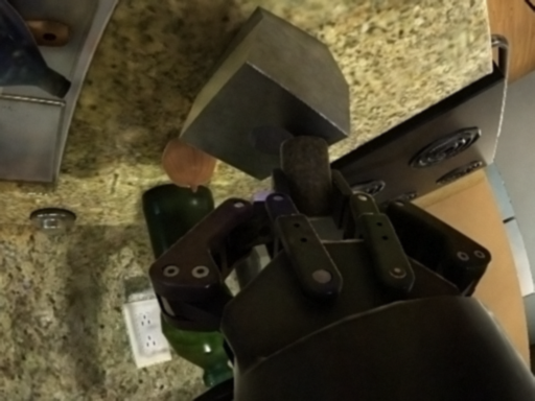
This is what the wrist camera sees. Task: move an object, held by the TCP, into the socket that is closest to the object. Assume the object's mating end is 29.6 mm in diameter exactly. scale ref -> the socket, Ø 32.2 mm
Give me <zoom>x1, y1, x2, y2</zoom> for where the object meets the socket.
<zoom>200, 70, 420, 290</zoom>
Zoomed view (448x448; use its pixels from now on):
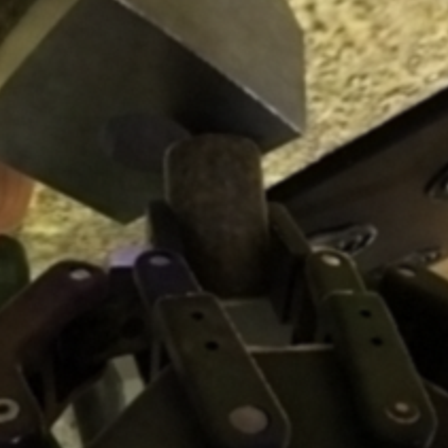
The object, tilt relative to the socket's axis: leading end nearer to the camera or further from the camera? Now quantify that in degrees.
16 degrees nearer
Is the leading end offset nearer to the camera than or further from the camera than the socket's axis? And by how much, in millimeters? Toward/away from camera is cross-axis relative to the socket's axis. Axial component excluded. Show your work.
Leading end at (211, 146), socket at (147, 144)
Gap along the axis ≈ 4.2 mm
Pushed straight in, it lands at (212, 136)
Its miss has a component of 19.3 px nearer to the camera
Scale that way ≈ 1.91 px/mm
Offset = 19.3 / 1.91 = 10.1 mm
Final answer: 10.1 mm nearer
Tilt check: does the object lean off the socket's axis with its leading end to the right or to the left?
Left
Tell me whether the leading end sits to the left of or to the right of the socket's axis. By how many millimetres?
20.0 mm right
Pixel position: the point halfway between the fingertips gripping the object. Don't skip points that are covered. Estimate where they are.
(212, 229)
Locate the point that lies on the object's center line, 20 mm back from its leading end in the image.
(215, 209)
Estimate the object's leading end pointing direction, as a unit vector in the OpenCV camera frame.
[-0.04, -0.99, 0.15]
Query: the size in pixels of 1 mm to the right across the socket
3.1
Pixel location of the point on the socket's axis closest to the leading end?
(145, 155)
